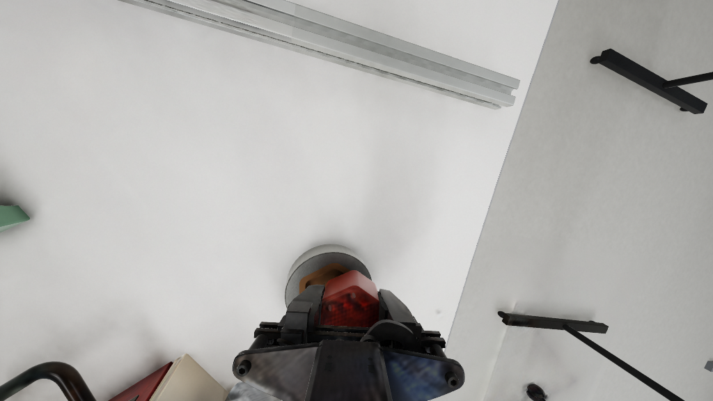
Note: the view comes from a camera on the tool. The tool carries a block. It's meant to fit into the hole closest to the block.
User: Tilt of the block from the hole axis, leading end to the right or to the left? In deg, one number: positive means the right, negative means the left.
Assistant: 8
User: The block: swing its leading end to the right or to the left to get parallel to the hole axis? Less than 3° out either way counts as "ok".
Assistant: left
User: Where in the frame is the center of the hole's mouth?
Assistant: [330, 293]
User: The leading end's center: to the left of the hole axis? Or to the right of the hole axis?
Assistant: right
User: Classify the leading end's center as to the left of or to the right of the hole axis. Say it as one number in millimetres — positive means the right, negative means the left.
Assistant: 15.1
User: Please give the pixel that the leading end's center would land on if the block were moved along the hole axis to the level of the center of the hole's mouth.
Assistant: [348, 289]
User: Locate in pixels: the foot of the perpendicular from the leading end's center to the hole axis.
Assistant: [331, 300]
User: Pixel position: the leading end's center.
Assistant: [350, 296]
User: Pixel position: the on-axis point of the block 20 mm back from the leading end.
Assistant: [350, 307]
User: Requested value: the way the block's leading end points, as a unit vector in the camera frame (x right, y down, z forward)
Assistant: [-0.02, 0.04, 1.00]
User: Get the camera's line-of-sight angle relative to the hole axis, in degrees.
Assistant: 33°
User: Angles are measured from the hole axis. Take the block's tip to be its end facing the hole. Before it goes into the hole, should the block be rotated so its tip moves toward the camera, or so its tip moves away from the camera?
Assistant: It should be rotated so its tip moves toward the camera.
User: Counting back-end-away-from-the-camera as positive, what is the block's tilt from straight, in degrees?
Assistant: -16 degrees
